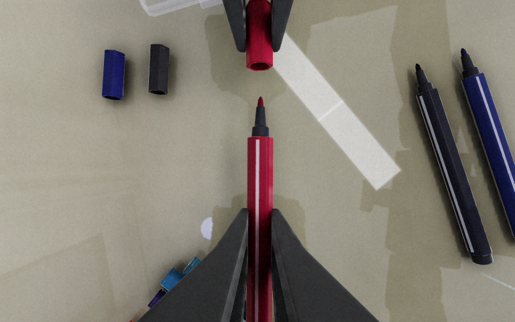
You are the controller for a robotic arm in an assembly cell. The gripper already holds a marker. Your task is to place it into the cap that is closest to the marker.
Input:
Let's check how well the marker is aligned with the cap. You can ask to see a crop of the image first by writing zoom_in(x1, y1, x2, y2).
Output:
zoom_in(190, 40, 320, 170)
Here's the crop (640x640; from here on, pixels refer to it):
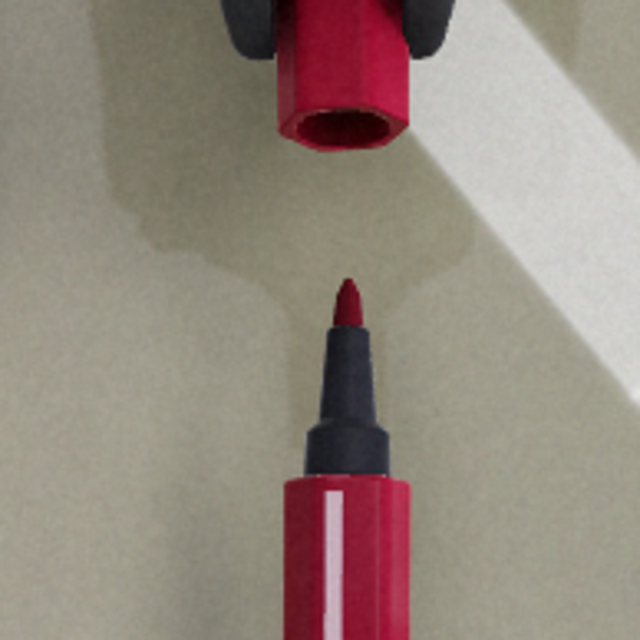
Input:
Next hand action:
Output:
It's lined up and straight, so push it straight in.
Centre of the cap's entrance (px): (343, 130)
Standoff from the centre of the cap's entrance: 12.9 mm
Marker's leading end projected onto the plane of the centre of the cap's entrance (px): (346, 128)
